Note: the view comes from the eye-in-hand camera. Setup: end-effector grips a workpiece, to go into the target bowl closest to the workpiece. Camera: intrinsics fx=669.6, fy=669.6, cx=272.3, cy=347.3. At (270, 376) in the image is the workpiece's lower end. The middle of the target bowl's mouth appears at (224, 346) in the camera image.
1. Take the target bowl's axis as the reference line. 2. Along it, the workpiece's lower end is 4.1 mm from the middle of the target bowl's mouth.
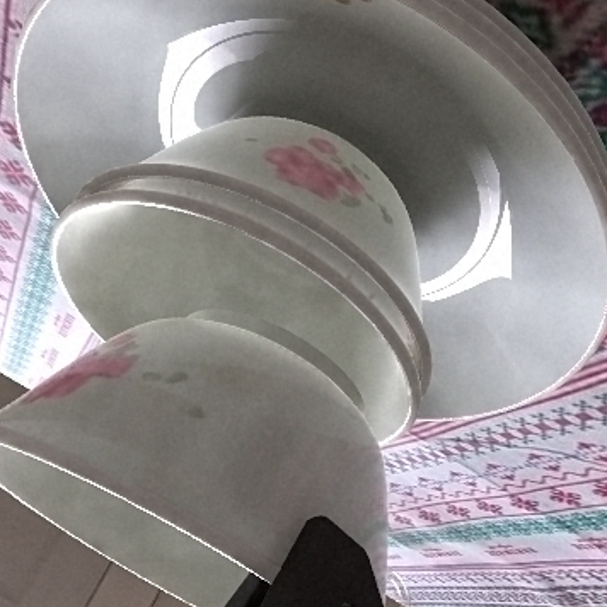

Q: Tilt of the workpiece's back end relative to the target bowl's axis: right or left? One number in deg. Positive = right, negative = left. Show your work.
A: Leading end at (270, 376)
50 mm back along its center line: (173, 549)
If it were straight, that would be at (182, 553)
The difference has a component of 9.3 px left
At about 4.36 px/mm, that's 9.3 / 4.36 = 2.1 mm
Its back end leans asin(2.1 / 50) = 2° that way, so its leading end points right
Final answer: -2

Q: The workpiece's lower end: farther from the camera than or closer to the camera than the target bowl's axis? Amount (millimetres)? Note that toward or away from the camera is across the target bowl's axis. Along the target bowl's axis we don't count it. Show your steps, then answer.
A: Leading end at (270, 376), target bowl at (224, 346)
Gap along the axis ≈ 4.1 mm
Pushed straight in, it lands at (276, 363)
Its miss has a component of 8.8 px closer to the camera
Scale that way ≈ 1.66 px/mm
Offset = 8.8 / 1.66 = 5.3 mm
Final answer: closer, 5.3 mm

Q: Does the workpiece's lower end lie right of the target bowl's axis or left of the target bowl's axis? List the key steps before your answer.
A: Leading end at (270, 376), target bowl at (224, 346)
Gap along the axis ≈ 4.1 mm
Pushed straight in, it lands at (276, 363)
Its miss has a component of 53.8 px right
Scale that way ≈ 3.72 px/mm
Offset = 53.8 / 3.72 = 14.5 mm
Final answer: right

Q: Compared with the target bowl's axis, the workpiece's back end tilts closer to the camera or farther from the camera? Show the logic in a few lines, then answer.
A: Leading end at (270, 376)
50 mm back along its center line: (173, 549)
If it were straight, that would be at (182, 553)
The difference has a component of 1.0 px farther from the camera
At about 0.77 px/mm, that's 1.0 / 0.77 = 1.3 mm
Its back end leans asin(1.3 / 50) = 1° that way, so its leading end points closer to the camera
Final answer: farther
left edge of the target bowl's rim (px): (56, 259)
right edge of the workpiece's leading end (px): (358, 426)
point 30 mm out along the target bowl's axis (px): (173, 440)
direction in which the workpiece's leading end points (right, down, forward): [0.44, -0.78, 0.45]
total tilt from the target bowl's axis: 3 degrees
